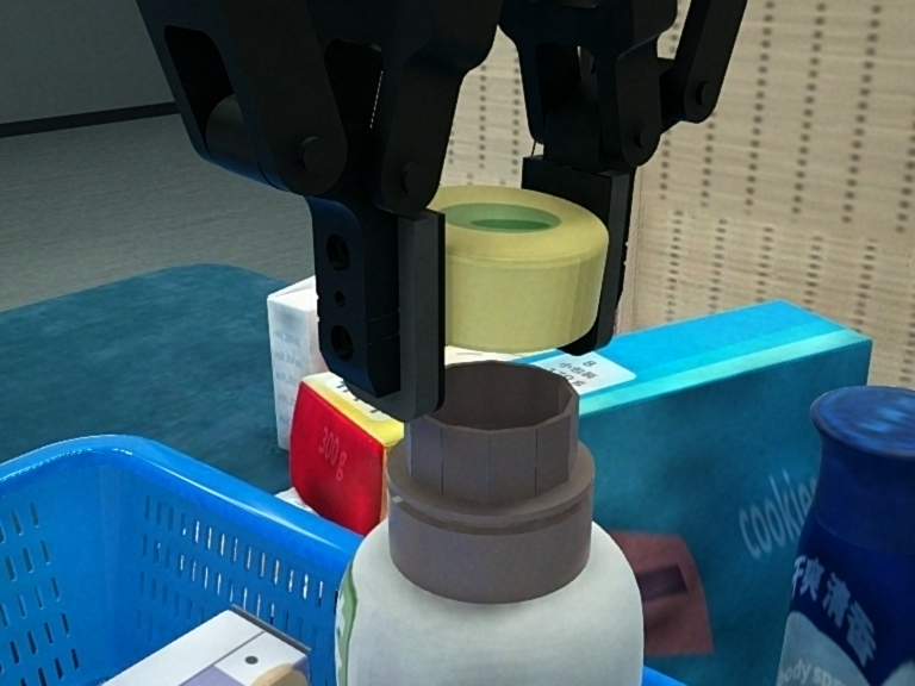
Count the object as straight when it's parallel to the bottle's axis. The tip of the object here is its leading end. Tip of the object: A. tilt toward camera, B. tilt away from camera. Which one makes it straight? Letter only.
A
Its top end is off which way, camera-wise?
Toward the camera.
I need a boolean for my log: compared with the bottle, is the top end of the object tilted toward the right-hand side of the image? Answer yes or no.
yes
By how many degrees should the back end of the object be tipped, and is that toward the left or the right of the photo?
5°, toward the left.
